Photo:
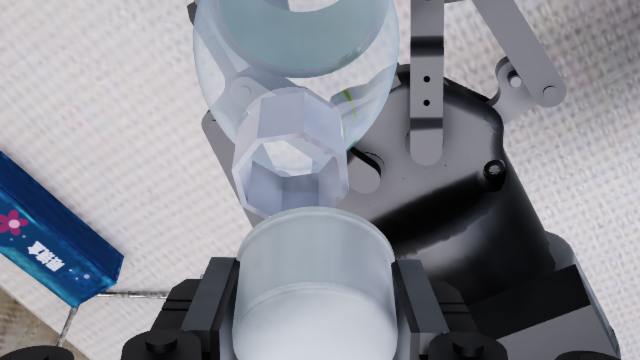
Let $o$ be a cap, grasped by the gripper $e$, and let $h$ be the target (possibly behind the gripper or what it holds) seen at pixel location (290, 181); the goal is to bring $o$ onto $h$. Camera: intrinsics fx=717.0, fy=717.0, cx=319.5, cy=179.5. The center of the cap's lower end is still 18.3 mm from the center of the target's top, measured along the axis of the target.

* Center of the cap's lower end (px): x=315, y=266
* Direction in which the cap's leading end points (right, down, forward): [0.00, -0.61, 0.79]

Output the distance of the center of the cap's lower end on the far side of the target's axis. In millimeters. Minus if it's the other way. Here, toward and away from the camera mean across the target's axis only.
9.0

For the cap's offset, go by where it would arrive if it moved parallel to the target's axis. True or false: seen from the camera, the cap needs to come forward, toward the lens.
True
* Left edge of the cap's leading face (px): x=236, y=265
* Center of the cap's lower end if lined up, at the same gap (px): x=288, y=234
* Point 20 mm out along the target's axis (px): x=288, y=240
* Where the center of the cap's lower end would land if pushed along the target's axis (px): x=315, y=212
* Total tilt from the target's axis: 1 degree
